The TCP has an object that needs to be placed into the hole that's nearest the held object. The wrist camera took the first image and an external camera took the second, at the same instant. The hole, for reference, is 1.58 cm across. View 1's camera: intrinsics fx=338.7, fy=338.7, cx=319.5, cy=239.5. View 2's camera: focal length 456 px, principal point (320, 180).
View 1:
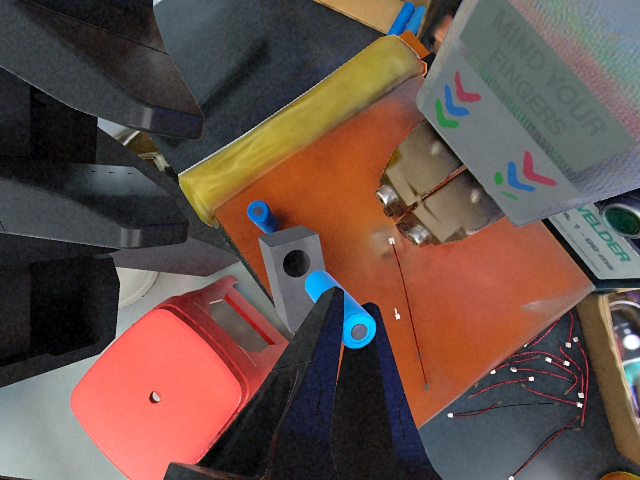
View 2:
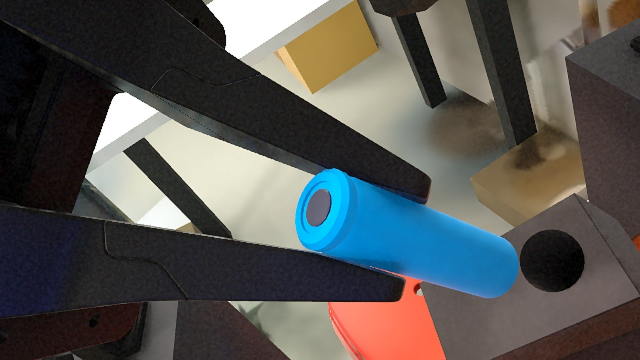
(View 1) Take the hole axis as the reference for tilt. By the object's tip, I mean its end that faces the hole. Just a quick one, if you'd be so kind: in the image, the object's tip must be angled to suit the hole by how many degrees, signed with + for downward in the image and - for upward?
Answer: +3°
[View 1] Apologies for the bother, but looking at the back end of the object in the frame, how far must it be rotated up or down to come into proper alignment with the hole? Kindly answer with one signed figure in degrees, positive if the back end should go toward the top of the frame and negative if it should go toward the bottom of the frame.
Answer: +3°
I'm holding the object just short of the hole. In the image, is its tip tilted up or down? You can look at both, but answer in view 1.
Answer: Up
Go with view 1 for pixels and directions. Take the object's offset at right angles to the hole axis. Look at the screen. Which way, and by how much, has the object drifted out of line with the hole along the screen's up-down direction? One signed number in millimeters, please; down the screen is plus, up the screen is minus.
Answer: +4.9 mm
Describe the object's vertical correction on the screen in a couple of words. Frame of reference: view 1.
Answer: Move it up
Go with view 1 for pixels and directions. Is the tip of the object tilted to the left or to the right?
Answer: The tip is tilted to the right.
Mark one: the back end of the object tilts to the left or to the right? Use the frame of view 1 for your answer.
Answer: left
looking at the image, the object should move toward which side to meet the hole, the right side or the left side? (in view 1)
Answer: the left side
